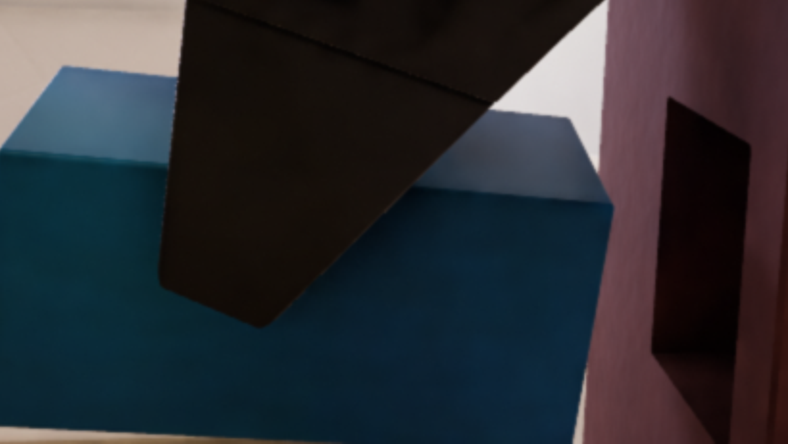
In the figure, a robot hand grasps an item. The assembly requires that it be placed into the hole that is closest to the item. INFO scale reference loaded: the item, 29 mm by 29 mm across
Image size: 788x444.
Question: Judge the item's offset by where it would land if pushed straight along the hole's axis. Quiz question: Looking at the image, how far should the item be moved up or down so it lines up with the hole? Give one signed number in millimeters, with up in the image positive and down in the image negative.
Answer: +2 mm
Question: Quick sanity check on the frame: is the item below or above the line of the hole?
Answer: Below
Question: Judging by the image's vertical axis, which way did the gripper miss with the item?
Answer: Down
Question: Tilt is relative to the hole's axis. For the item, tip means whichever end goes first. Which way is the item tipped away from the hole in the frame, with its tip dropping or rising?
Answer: dropping
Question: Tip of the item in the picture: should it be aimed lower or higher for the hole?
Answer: higher
